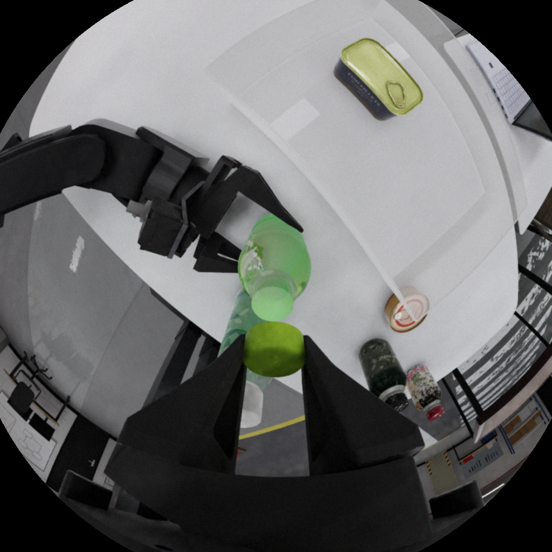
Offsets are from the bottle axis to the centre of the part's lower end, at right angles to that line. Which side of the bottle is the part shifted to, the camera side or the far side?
The far side, 4.3 mm.
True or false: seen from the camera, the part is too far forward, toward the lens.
False
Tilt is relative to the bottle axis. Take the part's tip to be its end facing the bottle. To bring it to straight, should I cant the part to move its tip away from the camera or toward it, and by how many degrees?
Tip away from the camera, 8°
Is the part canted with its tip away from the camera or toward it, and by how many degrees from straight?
Tip toward the camera, 8°
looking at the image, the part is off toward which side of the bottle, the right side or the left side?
the right side
